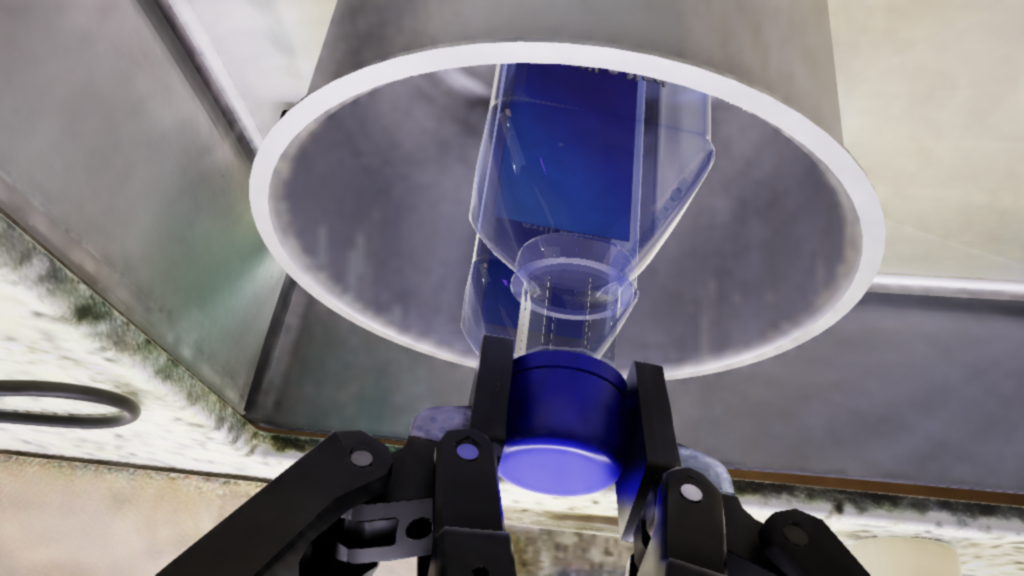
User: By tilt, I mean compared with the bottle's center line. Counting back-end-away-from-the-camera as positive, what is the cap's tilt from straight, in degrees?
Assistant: -10.5 degrees
